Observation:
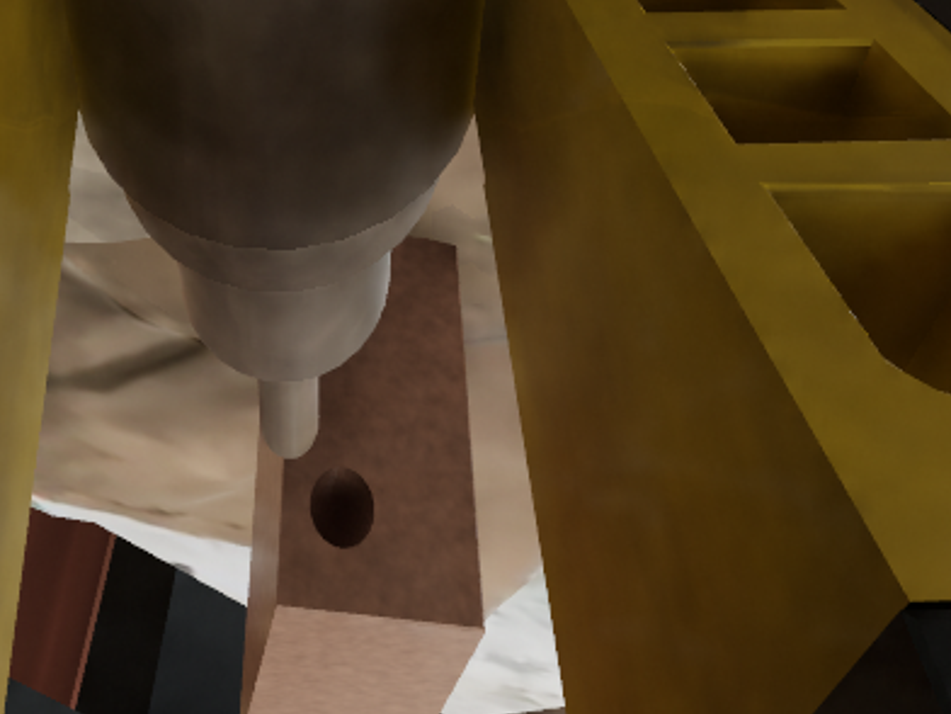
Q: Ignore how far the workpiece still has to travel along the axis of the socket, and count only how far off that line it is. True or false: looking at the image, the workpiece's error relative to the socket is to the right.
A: False

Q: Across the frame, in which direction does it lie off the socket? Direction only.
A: left

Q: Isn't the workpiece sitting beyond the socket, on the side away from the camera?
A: Yes

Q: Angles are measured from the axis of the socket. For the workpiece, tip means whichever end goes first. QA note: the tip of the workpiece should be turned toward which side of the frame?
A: Left

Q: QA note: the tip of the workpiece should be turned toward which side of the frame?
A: Left

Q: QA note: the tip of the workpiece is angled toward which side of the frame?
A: Right
